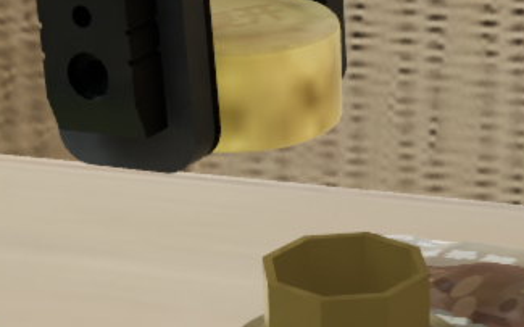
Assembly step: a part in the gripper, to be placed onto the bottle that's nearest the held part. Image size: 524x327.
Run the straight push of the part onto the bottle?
No. Move the part 14.9 mm right and 1.0 mm toward the camera. Then guide it straight on.
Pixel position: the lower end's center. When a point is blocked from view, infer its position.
(235,117)
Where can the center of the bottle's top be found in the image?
(344,265)
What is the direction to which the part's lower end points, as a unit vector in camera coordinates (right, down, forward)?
[0.00, 0.93, 0.37]
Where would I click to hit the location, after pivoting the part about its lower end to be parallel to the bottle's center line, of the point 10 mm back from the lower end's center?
(233,49)
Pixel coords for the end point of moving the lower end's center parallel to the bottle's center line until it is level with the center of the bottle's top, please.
(241,265)
